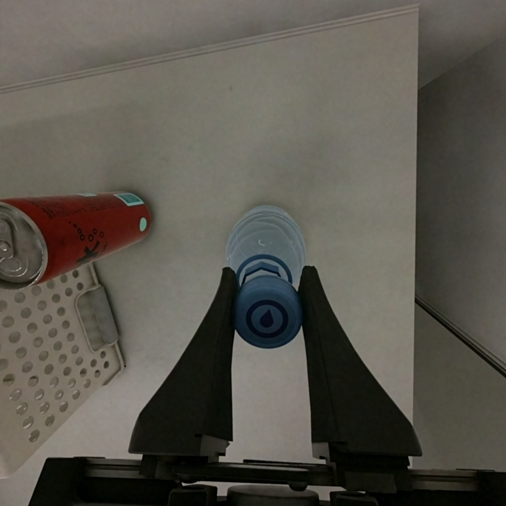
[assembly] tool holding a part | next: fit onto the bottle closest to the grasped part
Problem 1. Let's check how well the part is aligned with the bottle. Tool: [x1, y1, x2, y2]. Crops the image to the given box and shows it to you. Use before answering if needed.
[220, 240, 340, 360]
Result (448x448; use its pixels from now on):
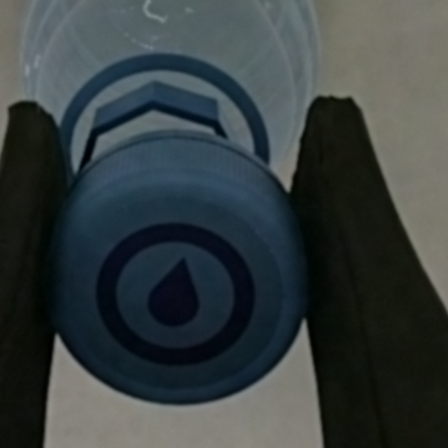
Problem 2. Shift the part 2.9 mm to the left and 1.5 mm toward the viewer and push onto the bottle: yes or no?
Yes. It's already straight, so go ahead.
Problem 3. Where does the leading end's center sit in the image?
(177, 244)
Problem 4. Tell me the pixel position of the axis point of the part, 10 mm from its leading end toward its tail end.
(175, 281)
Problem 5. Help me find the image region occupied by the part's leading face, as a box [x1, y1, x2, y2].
[55, 127, 301, 353]
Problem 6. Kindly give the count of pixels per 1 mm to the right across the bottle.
7.1
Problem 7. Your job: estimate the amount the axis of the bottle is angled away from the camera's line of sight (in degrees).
22.8 degrees
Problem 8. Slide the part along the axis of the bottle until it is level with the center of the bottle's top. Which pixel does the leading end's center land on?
(179, 196)
